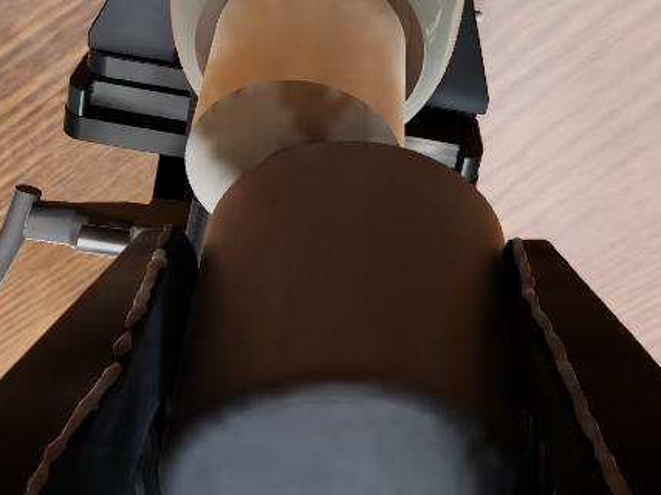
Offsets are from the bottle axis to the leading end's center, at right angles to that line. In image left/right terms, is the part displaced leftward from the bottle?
No
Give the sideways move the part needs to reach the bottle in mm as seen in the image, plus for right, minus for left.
-7.7 mm
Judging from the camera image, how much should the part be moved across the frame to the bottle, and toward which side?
7.7 mm toward the left
